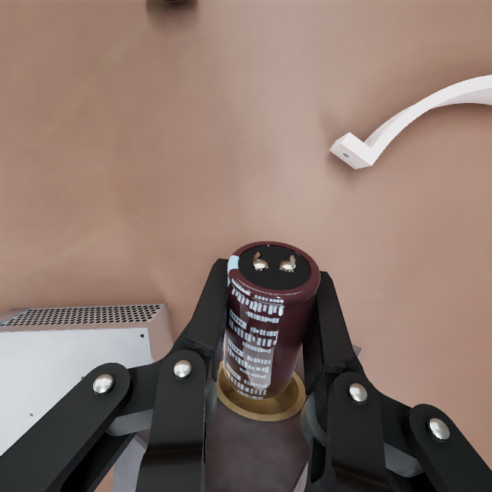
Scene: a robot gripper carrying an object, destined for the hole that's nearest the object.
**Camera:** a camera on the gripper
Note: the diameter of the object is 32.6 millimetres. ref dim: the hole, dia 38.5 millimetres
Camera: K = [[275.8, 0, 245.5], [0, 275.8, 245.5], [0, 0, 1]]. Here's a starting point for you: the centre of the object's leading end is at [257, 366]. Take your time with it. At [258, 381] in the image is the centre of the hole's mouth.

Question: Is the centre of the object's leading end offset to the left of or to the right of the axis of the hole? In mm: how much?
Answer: Left, 2 mm
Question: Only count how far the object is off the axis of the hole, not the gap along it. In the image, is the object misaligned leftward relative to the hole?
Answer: Yes
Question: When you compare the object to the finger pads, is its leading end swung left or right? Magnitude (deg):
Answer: Right, 1°
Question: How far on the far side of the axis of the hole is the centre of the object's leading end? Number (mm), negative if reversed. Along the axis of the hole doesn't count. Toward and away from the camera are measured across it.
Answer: 0
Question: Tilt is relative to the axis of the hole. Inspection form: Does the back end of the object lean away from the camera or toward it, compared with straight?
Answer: The back end leans 22° toward the camera.
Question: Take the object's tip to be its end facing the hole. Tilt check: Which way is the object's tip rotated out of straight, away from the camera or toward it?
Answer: The tip is rotated 22° away from the camera.
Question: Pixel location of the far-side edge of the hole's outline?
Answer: [262, 358]
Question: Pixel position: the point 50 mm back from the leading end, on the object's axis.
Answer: [270, 287]
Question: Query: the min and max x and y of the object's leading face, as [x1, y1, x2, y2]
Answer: [223, 337, 291, 401]
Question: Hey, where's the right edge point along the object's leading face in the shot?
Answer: [291, 373]
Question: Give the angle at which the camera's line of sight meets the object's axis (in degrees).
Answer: 33°
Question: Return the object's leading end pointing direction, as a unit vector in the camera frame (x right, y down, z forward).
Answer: [-0.07, 0.83, 0.56]
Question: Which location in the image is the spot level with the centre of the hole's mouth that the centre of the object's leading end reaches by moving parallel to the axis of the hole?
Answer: [254, 381]
